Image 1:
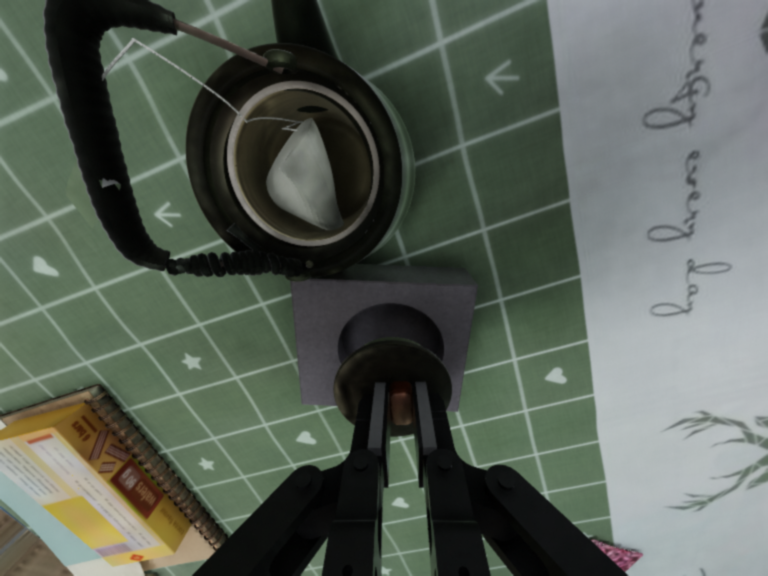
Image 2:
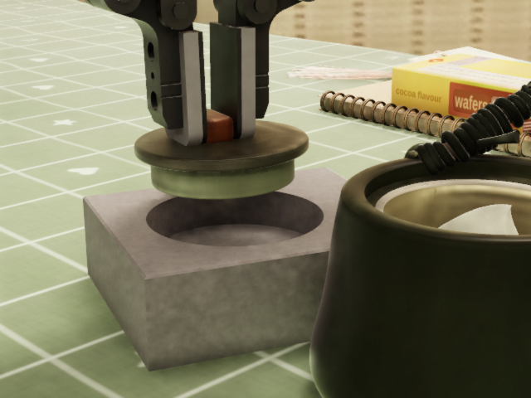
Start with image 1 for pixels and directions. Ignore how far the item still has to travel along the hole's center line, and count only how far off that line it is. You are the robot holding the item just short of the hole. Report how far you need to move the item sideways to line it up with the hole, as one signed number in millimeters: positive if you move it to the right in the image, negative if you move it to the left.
-1.1 mm
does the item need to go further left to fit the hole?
yes
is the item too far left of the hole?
no
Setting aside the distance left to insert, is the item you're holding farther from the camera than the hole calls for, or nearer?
Farther
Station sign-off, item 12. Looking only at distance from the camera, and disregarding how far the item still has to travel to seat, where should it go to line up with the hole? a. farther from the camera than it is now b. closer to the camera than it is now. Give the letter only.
b
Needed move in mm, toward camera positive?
7.8 mm
